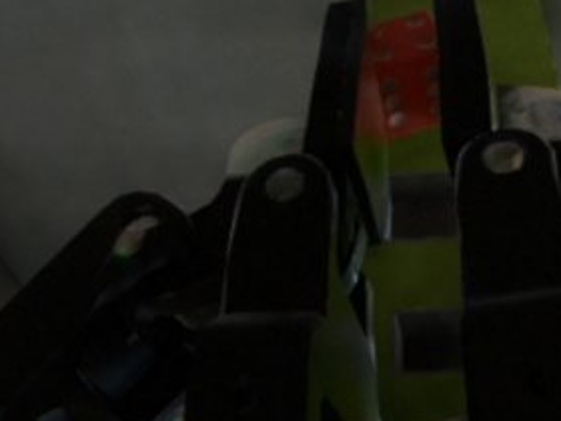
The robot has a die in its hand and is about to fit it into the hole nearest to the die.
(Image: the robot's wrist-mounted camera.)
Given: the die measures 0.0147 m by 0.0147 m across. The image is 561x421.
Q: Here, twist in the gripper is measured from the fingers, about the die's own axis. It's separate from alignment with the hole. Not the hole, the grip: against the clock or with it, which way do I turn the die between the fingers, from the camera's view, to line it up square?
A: with

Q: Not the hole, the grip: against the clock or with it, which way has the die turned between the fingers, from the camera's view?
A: against

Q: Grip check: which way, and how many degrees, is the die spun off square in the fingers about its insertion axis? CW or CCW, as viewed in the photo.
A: CCW 15°

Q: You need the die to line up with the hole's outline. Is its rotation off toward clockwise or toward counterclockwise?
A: It's off toward counterclockwise.

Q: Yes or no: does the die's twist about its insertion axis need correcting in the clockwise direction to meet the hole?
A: Yes

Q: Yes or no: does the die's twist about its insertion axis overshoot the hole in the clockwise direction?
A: No

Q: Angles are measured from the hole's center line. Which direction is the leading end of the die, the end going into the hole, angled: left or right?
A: right
